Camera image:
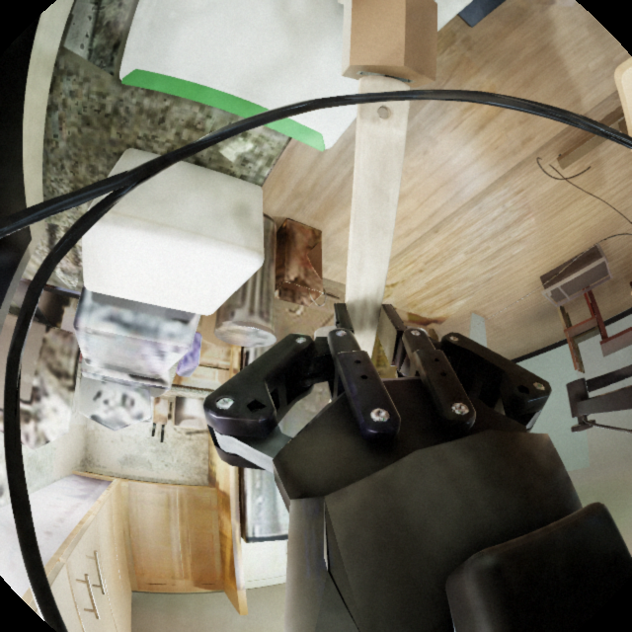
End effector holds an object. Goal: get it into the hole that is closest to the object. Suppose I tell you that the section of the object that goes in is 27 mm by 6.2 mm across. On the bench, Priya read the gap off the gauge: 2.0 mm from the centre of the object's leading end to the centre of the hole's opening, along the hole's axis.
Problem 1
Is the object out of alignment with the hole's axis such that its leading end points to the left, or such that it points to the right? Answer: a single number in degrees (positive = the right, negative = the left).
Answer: -0.7

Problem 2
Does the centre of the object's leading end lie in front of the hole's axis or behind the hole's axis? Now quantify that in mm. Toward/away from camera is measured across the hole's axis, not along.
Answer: Unclear from this view: probably between 7.0 mm in front and 3.0 mm behind. I'd look again from closer, or from another side.

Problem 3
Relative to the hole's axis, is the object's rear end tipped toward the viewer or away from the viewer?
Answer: toward

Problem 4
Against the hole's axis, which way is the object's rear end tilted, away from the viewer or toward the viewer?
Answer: toward

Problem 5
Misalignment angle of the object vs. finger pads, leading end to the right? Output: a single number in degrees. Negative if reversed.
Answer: 1.8

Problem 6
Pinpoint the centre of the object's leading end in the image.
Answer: x=385, y=77

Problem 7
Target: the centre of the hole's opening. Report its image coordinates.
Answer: x=386, y=76

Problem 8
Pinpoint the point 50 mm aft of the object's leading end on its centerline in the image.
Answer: x=380, y=166

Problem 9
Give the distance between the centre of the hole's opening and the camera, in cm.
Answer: 16.8 cm

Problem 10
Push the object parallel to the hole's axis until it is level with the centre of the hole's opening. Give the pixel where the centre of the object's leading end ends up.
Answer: x=385, y=74
